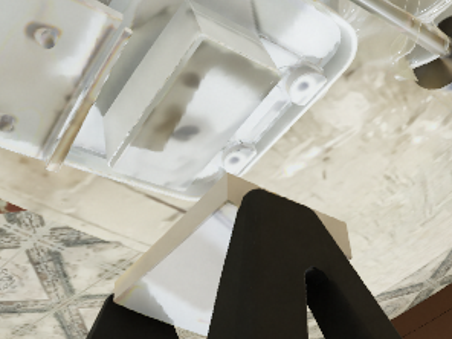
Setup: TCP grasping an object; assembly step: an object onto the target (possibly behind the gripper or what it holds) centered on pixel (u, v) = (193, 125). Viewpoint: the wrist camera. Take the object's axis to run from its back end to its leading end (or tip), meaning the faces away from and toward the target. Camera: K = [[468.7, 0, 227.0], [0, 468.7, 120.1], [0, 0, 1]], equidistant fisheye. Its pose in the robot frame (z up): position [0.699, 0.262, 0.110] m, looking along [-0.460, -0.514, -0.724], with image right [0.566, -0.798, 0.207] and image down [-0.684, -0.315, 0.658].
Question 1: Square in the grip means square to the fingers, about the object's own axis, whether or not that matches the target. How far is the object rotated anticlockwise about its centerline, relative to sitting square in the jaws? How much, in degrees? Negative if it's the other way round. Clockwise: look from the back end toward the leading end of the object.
6
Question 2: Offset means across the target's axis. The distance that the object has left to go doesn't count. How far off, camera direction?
4 mm too far from the camera.
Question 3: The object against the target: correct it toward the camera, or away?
toward the camera
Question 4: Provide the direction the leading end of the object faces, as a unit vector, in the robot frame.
[0.12, -0.17, -0.98]
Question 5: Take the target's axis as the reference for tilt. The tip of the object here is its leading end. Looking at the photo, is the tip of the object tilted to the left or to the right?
To the right.
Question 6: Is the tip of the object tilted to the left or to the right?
The tip is tilted to the right.
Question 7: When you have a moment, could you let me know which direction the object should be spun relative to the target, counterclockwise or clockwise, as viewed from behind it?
Clockwise
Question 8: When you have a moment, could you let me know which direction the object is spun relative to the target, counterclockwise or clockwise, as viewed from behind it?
Counterclockwise
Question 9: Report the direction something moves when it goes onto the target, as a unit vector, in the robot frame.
[0.00, 0.00, -1.00]
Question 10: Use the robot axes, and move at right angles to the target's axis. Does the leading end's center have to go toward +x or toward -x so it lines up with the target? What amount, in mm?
+x, 4 mm
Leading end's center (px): x=220, y=258
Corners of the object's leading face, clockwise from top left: x=222, y=170, x=349, y=222, x=219, y=312, x=115, y=282
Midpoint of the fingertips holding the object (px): x=195, y=257
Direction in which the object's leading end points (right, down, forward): [0.00, -0.67, 0.74]
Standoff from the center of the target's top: 35 mm
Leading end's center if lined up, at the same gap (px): x=221, y=246
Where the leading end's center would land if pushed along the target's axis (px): x=192, y=138
